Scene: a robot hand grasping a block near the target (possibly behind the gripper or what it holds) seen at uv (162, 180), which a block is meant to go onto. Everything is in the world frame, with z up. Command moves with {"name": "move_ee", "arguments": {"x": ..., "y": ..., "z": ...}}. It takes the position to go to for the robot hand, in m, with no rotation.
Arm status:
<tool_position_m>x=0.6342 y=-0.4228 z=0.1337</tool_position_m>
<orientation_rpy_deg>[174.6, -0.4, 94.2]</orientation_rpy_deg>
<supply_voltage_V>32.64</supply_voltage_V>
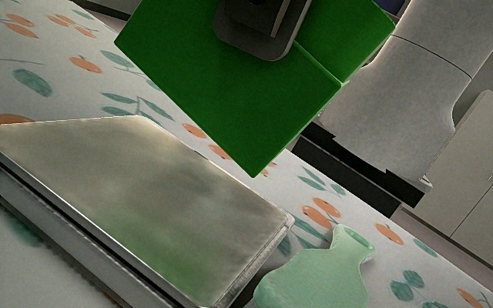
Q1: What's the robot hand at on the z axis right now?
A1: 0.1337 m

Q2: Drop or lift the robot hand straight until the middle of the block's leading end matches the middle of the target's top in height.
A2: {"name": "move_ee", "arguments": {"x": 0.6342, "y": -0.4228, "z": 0.0931}}

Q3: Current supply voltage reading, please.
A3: 32.64 V

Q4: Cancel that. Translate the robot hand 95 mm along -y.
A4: {"name": "move_ee", "arguments": {"x": 0.6342, "y": -0.5178, "z": 0.1337}}
